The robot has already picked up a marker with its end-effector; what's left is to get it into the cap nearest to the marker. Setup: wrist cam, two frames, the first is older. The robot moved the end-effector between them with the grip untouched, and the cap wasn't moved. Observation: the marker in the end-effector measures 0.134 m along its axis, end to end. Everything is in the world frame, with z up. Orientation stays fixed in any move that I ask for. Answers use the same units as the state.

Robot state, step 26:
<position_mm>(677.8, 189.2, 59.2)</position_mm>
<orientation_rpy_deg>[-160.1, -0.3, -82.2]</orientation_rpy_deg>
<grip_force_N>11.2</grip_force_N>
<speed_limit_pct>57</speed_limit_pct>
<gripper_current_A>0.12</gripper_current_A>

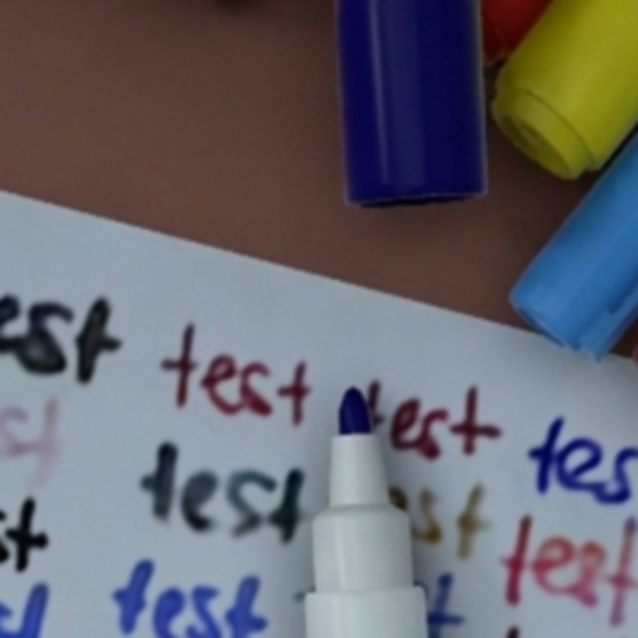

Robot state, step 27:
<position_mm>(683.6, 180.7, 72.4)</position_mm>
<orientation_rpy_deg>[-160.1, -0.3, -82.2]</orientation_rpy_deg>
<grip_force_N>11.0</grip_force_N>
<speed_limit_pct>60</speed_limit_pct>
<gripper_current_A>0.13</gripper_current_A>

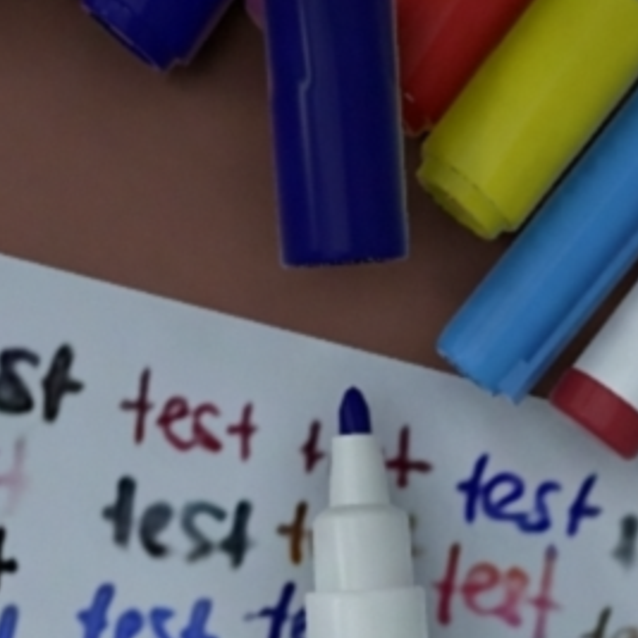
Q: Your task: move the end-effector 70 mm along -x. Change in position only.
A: (-70.0, 0.0, 0.0)
